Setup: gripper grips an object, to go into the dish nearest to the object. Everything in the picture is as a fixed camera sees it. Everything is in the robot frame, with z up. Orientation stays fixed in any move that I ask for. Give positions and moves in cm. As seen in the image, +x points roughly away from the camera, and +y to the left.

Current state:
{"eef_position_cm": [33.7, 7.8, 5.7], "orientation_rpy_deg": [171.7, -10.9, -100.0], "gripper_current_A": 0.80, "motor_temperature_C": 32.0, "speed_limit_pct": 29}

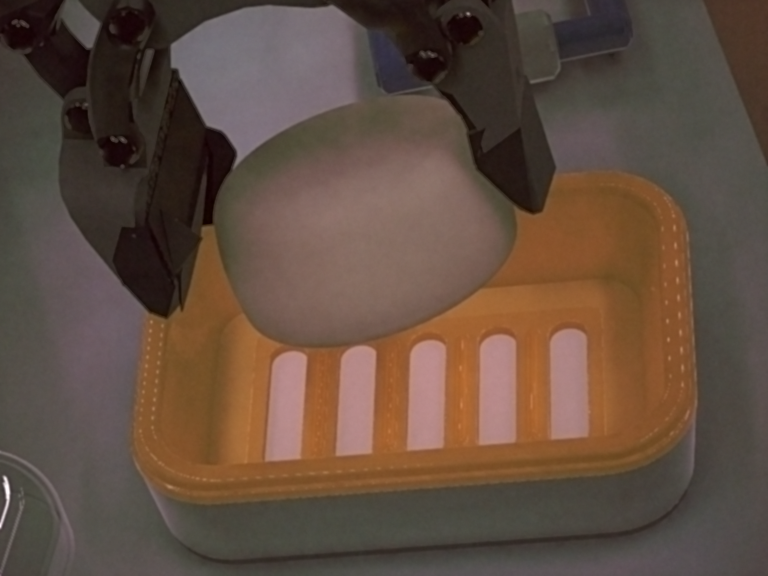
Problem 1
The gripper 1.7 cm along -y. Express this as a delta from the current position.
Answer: [0.0, -1.7, 0.0]

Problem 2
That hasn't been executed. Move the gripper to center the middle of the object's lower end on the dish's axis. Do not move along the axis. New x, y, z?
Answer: [34.0, 7.4, 5.7]
